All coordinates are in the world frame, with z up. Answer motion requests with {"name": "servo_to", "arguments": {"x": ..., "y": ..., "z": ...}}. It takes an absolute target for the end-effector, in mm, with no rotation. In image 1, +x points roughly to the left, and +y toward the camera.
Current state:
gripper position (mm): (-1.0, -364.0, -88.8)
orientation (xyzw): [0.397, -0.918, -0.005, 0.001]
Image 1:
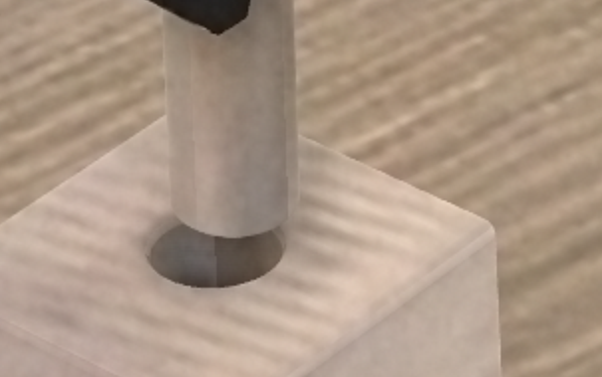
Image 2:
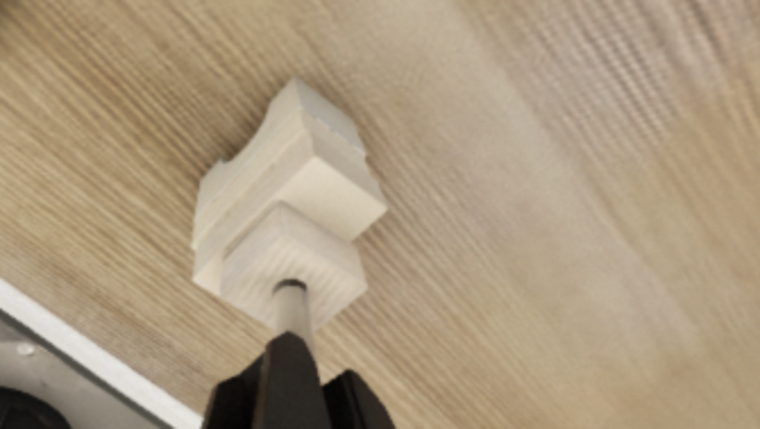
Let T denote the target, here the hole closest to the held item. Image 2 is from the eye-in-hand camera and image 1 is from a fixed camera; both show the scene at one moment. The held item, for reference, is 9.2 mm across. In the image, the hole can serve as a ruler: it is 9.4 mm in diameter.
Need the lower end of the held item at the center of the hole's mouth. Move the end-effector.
{"name": "servo_to", "arguments": {"x": 0.6, "y": -363.8, "z": -92.2}}
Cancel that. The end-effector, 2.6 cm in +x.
{"name": "servo_to", "arguments": {"x": 25.0, "y": -364.0, "z": -88.8}}
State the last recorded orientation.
[0.397, -0.918, -0.005, 0.001]
